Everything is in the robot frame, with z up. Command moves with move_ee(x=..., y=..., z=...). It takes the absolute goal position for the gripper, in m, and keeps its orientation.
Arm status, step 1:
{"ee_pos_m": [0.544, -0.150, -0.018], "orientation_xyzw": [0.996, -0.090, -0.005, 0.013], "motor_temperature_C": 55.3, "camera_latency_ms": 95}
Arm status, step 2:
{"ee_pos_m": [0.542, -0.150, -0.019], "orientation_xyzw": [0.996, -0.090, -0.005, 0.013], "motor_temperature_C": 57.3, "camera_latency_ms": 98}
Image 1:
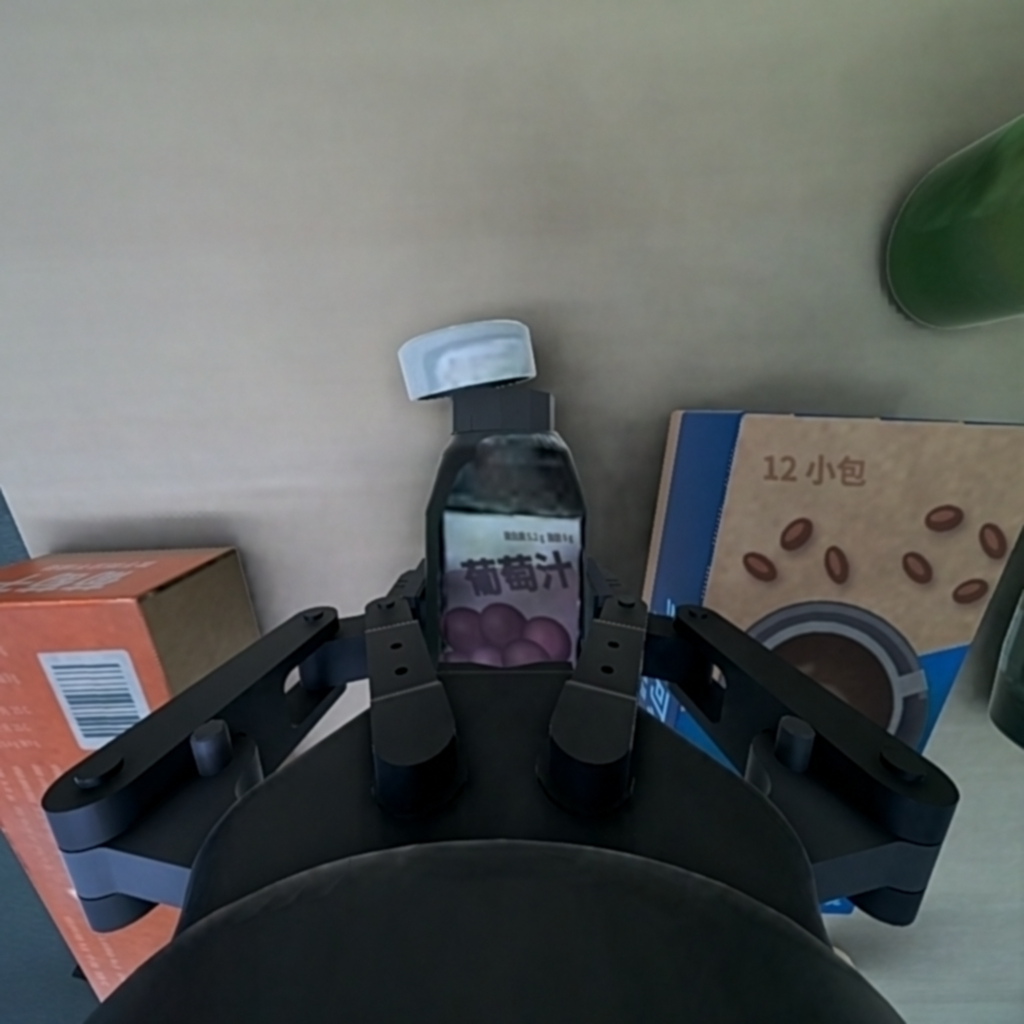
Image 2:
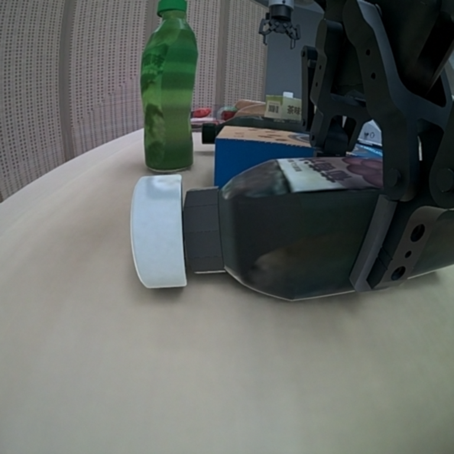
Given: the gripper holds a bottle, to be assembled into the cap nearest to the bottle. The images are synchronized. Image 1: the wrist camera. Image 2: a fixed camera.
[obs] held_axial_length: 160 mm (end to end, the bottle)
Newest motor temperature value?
57.3 C
